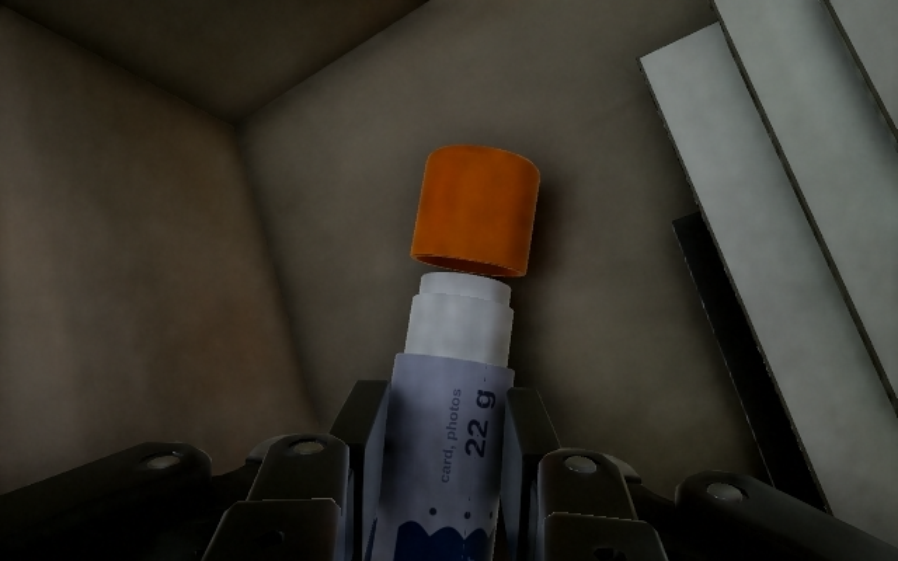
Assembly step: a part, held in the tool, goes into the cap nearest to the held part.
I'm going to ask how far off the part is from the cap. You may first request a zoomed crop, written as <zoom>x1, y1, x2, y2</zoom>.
<zoom>310, 150, 700, 540</zoom>
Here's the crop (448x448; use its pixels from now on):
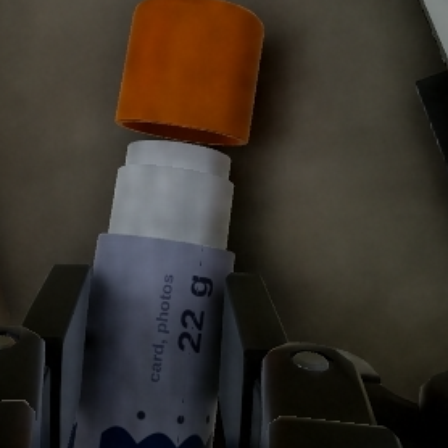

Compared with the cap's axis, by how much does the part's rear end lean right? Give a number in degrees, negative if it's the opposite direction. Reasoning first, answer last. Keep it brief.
Leading end at (179,153)
50 mm back along its center line: (142,416)
If it were straight, that would be at (138,408)
The difference has a component of 4.6 px right
At about 5.3 px/mm, that's 4.6 / 5.3 = 0.9 mm
Its rear end leans asin(0.9 / 50) = 1° that way, so its leading end points left
So: 1

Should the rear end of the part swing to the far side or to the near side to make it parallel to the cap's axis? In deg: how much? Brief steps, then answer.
Leading end at (179,153)
50 mm back along its center line: (142,416)
If it were straight, that would be at (138,408)
The difference has a component of 10.0 px to the near side
At about 1.56 px/mm, that's 10.0 / 1.56 = 6.4 mm
Its rear end leans asin(6.4 / 50) = 7° that way, so its leading end points to the far side
So: Far side, 7°
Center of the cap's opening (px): (181,133)
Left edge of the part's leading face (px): (128,146)
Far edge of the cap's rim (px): (180,139)
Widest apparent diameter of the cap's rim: 120 px
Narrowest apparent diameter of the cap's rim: 13 px
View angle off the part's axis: 78°
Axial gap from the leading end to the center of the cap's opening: 4.1 mm
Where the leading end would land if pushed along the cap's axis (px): (182,133)
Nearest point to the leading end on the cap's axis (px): (177,153)
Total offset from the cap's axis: 0.3 mm
